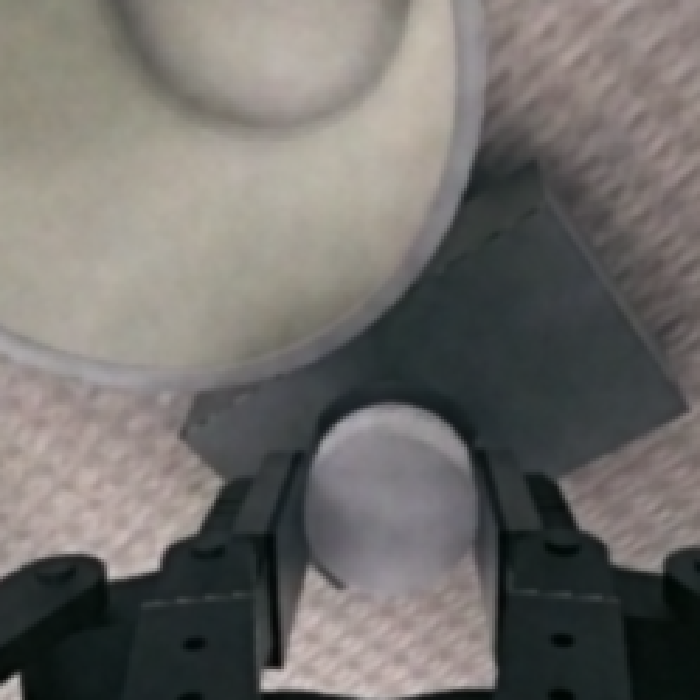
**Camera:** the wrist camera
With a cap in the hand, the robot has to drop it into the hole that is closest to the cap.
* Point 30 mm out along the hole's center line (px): (386, 557)
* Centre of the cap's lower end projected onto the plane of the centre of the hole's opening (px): (394, 454)
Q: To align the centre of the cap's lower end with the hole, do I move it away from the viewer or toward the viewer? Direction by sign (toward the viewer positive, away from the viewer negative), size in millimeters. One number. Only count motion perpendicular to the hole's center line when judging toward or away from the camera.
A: 0.4
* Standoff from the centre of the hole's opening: 8.8 mm
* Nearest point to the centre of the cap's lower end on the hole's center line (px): (393, 480)
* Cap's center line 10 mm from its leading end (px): (391, 501)
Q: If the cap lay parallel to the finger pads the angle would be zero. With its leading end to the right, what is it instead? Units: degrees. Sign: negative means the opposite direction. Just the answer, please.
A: 0
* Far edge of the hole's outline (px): (390, 517)
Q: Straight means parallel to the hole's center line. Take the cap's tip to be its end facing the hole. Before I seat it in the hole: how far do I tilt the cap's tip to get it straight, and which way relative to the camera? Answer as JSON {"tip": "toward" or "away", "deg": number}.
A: {"tip": "toward", "deg": 19}
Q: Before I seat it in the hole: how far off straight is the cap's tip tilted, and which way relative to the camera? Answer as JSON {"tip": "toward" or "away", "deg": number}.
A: {"tip": "away", "deg": 19}
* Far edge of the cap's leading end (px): (386, 557)
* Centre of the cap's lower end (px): (392, 481)
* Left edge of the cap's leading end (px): (310, 475)
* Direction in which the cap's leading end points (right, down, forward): [0.01, -0.21, 0.98]
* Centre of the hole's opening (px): (395, 452)
